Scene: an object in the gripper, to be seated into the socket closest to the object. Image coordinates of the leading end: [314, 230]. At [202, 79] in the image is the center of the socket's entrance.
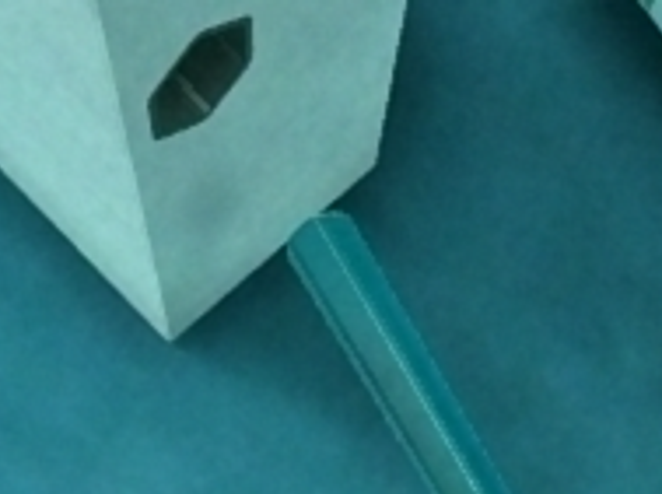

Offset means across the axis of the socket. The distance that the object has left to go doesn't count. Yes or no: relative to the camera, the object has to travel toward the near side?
Yes
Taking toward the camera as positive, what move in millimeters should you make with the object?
9.7 mm
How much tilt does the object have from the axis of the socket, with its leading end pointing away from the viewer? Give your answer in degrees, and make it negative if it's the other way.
7
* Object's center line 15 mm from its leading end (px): [409, 390]
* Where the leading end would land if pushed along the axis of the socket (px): [224, 124]
